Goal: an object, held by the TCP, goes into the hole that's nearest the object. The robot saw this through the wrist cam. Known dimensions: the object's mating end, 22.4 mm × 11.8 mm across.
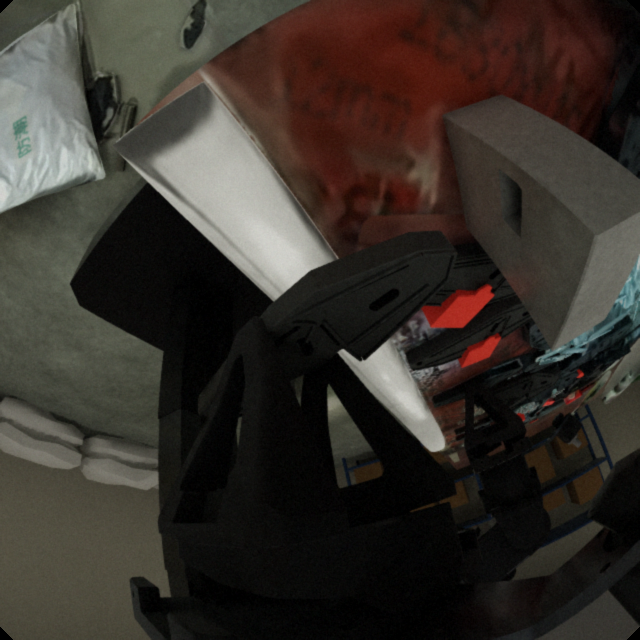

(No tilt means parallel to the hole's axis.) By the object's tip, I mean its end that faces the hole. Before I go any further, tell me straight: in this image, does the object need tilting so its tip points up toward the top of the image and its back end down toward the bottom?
No
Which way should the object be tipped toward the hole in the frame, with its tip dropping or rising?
dropping
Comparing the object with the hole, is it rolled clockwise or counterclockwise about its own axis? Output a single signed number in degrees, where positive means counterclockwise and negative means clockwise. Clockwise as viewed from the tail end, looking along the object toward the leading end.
2
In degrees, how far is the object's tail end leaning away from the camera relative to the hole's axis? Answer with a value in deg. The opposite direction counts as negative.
10
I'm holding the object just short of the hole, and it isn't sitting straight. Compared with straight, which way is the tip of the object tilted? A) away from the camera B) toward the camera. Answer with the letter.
B
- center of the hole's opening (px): (510, 204)
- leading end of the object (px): (449, 241)
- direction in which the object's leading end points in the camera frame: [0.72, -0.54, -0.44]
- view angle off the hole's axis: 64°
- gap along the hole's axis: 26.8 mm
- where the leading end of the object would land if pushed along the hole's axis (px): (514, 211)
